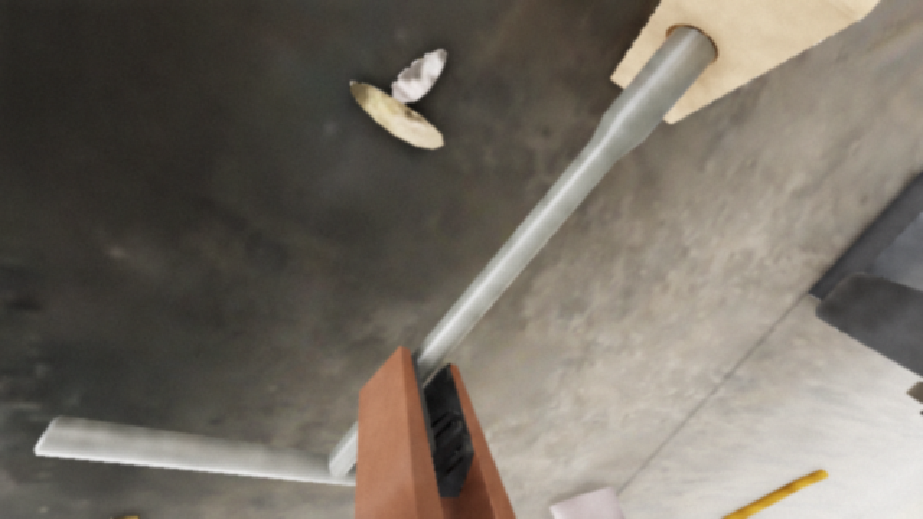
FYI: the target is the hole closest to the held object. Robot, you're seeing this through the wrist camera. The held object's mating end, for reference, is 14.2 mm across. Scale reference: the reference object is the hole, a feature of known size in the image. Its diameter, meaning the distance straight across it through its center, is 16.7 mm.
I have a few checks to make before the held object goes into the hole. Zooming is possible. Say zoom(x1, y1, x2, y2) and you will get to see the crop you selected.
zoom(520, 0, 780, 260)
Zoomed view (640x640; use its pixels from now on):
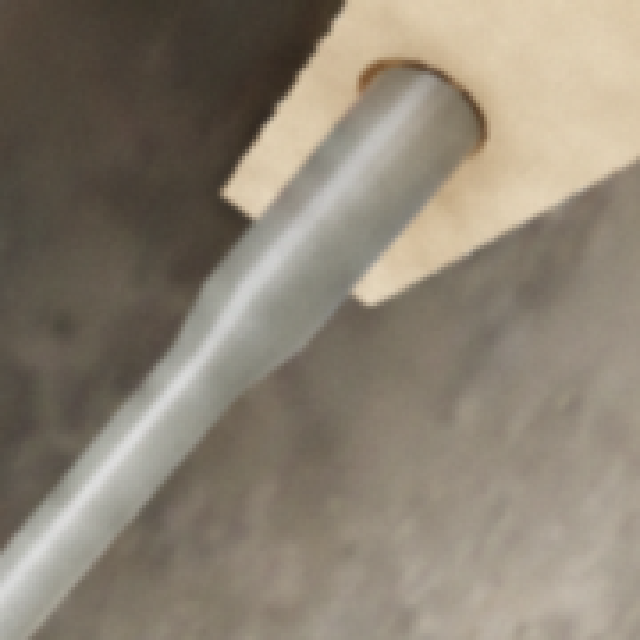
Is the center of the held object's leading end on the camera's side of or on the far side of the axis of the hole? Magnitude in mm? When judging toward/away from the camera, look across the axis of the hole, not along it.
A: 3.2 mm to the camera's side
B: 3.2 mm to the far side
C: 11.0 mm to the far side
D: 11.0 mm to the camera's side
A
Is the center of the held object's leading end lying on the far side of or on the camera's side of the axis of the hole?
camera's side
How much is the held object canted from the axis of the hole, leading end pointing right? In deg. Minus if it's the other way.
1
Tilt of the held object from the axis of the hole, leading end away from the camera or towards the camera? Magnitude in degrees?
0 degrees
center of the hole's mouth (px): (419, 112)
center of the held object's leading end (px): (422, 113)
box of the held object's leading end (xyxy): [368, 66, 481, 158]
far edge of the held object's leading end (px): (400, 140)
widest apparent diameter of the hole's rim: 142 px
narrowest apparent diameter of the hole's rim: 85 px
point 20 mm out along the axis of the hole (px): (300, 256)
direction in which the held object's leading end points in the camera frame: [0.61, -0.76, -0.23]
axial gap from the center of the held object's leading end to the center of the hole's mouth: 1.6 mm
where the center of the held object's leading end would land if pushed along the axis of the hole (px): (433, 101)
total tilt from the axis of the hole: 1 degree
